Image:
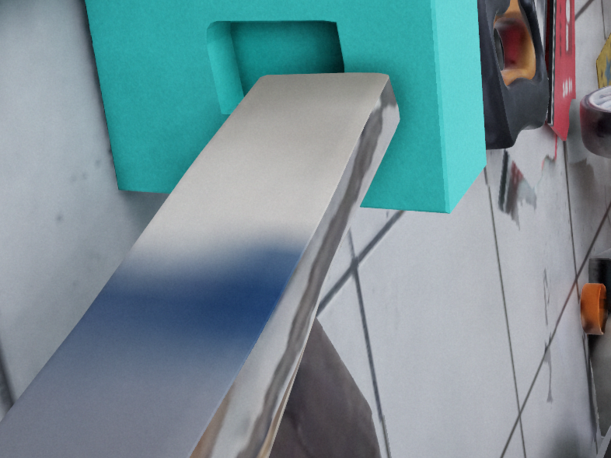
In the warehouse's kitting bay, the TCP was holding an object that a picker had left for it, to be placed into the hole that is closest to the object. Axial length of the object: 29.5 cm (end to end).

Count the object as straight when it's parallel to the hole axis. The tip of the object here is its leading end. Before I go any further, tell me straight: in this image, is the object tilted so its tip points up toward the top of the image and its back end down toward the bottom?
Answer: Yes
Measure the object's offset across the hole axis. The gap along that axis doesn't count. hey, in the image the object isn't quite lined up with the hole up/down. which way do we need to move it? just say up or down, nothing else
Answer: up
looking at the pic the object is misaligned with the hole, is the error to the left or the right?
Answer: to the right
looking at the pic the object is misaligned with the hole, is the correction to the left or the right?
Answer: to the left
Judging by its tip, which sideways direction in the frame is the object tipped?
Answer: Left
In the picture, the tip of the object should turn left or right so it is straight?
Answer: right
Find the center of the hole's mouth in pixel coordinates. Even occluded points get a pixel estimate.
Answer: (274, 68)
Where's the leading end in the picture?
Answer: (330, 109)
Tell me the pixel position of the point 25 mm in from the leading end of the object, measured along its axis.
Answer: (296, 173)
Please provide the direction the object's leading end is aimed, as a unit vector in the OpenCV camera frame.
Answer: [0.33, -0.56, 0.76]
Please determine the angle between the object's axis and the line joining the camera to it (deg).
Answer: 38
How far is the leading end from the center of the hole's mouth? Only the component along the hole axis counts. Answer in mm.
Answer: 6.8 mm
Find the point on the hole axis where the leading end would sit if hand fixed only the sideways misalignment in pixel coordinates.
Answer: (262, 75)
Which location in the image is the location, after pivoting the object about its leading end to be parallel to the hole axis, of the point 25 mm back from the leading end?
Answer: (284, 145)
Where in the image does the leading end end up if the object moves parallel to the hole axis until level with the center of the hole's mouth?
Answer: (341, 101)
